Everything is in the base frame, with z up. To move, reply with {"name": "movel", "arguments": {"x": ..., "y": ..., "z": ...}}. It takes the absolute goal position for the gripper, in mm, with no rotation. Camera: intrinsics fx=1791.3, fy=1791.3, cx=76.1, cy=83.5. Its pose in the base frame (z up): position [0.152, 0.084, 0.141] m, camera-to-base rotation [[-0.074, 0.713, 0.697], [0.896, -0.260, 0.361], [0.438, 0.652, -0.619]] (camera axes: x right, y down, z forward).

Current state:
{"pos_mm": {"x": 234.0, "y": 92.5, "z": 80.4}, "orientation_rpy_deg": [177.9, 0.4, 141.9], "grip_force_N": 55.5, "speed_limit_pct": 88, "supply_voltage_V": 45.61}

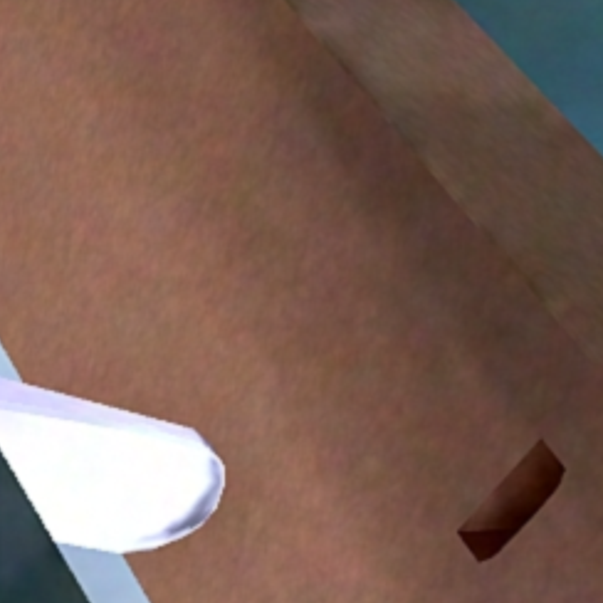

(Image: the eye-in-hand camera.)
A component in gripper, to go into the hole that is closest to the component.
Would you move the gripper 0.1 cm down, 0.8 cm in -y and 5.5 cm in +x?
{"name": "movel", "arguments": {"x": 289.0, "y": 84.5, "z": 79.4}}
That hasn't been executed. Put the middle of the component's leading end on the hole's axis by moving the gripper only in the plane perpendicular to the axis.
{"name": "movel", "arguments": {"x": 230.5, "y": 94.5, "z": 84.7}}
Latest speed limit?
88%
